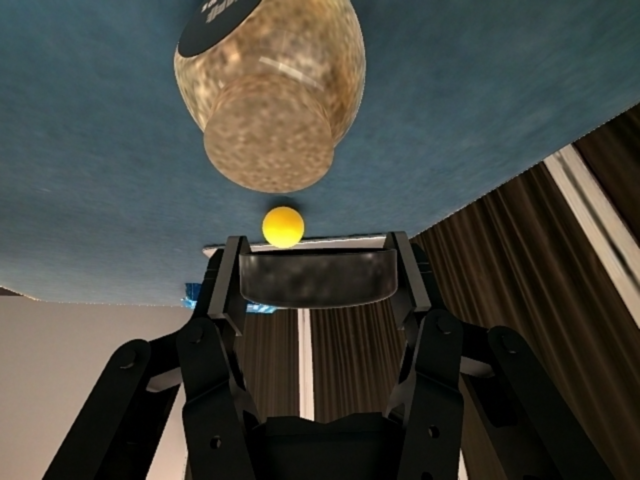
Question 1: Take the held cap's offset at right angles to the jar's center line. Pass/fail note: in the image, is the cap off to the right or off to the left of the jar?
Off to the right
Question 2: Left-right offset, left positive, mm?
-19.5 mm
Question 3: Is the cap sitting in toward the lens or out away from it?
out
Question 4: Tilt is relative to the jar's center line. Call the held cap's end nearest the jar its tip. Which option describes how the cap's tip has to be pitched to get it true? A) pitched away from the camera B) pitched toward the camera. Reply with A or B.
A
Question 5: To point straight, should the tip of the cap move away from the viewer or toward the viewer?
away
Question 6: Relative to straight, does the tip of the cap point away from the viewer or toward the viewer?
toward
